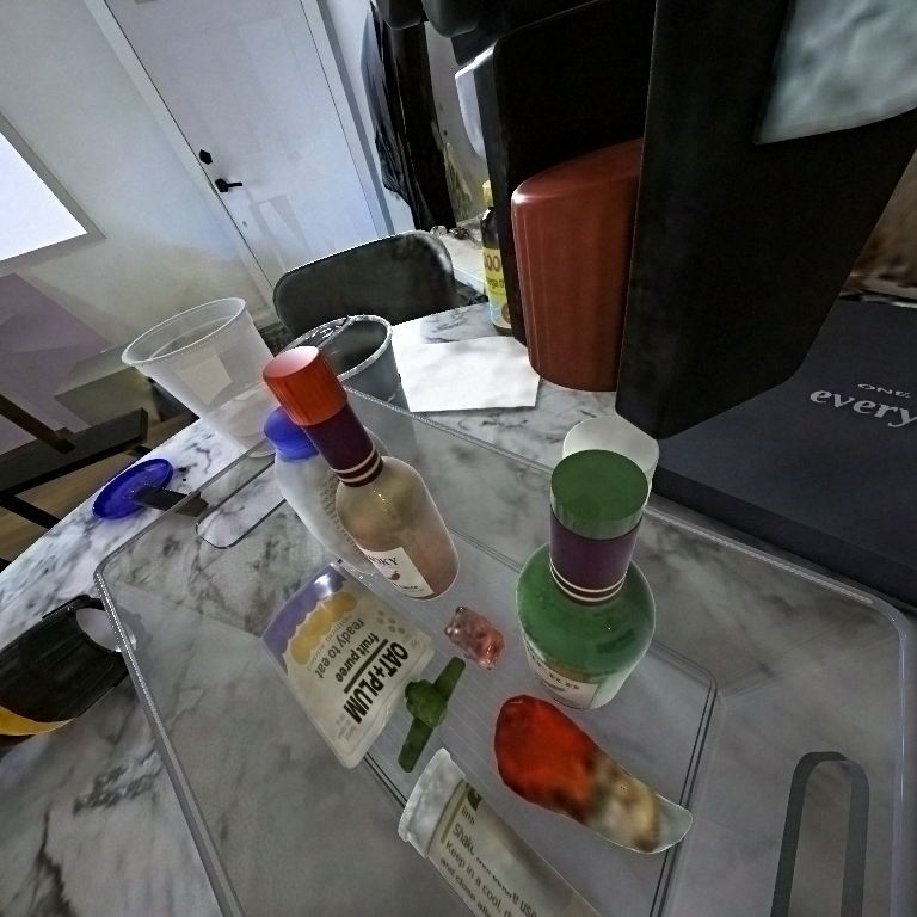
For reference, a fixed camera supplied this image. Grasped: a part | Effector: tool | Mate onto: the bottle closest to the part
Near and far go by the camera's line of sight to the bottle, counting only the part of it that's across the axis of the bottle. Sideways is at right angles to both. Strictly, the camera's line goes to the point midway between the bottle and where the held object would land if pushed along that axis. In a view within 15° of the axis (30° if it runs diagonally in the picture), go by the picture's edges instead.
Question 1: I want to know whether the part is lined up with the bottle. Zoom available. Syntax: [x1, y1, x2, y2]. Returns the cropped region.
[290, 120, 820, 650]
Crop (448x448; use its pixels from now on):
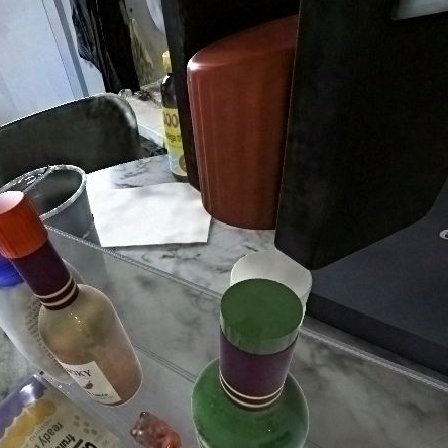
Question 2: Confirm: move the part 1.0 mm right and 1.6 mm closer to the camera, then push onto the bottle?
No. That move goes the wrong way. Swing the part's rear end 3.0° right, pivoting on its lower end. Shift the part 1.0 mm right and 1.6 mm farther from the camera. Then push it straight on.
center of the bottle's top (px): (259, 306)
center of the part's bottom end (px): (270, 190)
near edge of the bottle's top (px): (255, 339)
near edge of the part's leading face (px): (263, 231)
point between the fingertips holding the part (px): (283, 198)
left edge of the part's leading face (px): (202, 193)
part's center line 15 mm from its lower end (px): (275, 93)
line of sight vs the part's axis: 60.2°
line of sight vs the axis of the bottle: 37.8°
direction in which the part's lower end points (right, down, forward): [0.25, 0.68, 0.69]
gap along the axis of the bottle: 35.7 mm
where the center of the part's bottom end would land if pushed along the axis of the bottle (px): (255, 310)
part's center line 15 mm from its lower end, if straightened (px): (281, 93)
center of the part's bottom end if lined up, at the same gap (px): (276, 185)
